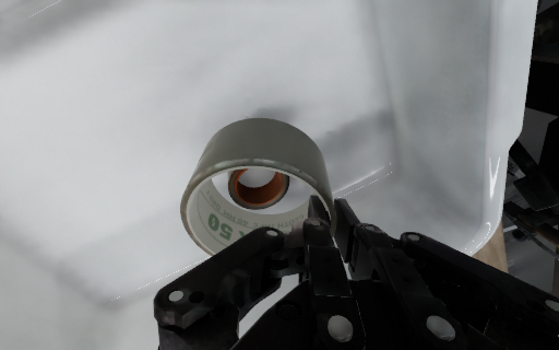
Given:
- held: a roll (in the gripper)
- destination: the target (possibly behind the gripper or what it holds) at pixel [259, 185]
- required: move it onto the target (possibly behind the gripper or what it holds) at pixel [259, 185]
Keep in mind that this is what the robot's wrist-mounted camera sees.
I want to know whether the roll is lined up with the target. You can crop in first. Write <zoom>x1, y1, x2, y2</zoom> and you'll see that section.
<zoom>170, 70, 390, 290</zoom>
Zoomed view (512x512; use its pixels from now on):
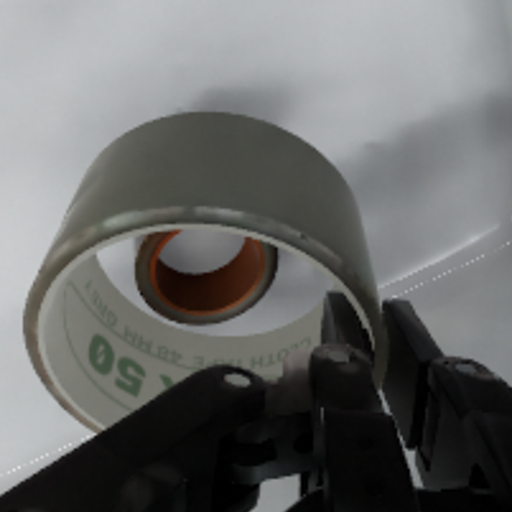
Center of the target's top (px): (208, 268)
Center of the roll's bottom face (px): (219, 244)
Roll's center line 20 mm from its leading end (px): (215, 286)
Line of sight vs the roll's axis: 36°
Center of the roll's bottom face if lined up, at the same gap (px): (213, 289)
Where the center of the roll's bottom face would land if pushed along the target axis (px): (213, 224)

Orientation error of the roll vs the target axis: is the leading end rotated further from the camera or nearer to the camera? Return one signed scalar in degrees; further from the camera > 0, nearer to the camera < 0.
-3

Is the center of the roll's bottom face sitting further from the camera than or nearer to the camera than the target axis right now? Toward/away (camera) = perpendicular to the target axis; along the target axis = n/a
Nearer

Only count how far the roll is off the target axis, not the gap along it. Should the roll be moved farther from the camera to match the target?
Yes

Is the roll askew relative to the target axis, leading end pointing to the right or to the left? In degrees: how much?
13° right
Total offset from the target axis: 16.5 mm
